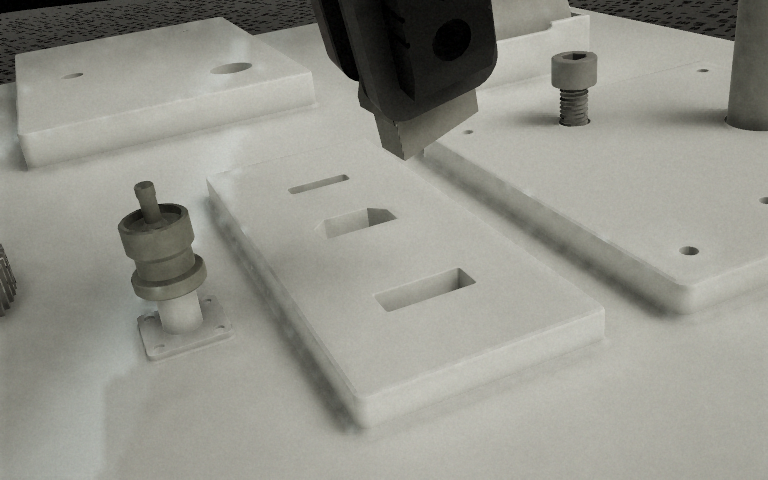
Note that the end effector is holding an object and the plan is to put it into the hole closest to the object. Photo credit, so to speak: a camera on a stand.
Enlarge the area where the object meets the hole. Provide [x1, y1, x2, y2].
[330, 80, 620, 370]
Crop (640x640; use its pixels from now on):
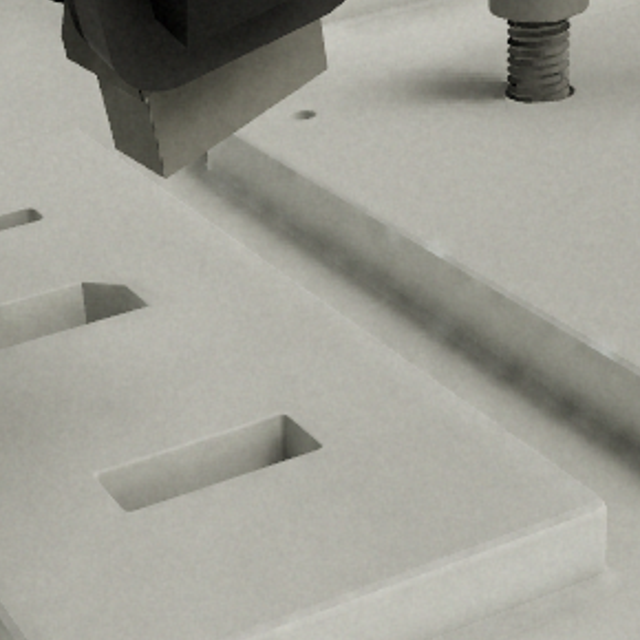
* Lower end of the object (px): (222, 108)
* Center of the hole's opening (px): (208, 459)
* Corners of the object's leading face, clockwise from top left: (114, 148), (275, 41), (328, 68), (165, 179)
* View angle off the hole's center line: 59.1°
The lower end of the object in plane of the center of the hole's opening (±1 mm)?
No
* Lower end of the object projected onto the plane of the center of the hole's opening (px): (248, 421)
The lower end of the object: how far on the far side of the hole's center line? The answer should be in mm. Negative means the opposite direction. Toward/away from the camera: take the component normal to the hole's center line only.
+6.3
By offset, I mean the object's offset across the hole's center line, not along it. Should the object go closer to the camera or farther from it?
Closer
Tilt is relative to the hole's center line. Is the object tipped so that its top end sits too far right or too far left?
left
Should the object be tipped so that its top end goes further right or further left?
right
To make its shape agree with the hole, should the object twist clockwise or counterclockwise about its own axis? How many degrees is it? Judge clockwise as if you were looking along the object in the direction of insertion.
Clockwise, 12.2°
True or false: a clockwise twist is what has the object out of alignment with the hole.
False
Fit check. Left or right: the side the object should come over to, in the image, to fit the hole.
Left
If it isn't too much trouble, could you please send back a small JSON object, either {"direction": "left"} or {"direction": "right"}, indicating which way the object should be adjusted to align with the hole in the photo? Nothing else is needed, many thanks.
{"direction": "left"}
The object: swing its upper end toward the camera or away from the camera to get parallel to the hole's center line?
Away
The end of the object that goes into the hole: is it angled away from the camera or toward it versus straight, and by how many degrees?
Away from the camera, 16.6°
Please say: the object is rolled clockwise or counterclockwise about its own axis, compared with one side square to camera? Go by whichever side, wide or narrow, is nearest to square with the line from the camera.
Counterclockwise
